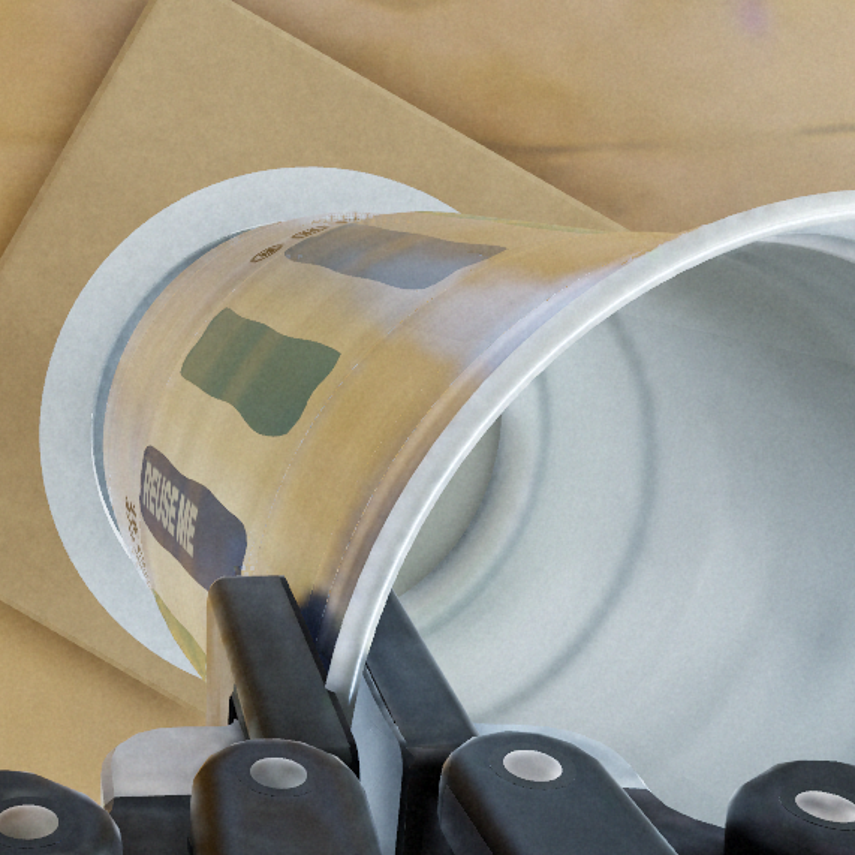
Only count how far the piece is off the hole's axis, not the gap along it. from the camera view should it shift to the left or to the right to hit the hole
to the right
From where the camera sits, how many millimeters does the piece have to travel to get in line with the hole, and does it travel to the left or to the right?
2 mm, to the right
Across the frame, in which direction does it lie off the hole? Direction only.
left
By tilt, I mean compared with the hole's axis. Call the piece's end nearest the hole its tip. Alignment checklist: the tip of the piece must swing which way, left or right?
right
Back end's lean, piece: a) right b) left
a
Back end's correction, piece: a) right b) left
b
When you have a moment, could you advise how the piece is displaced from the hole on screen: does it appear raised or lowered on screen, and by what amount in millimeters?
Raised, 3 mm
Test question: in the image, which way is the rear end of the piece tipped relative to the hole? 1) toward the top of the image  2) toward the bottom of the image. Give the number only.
2
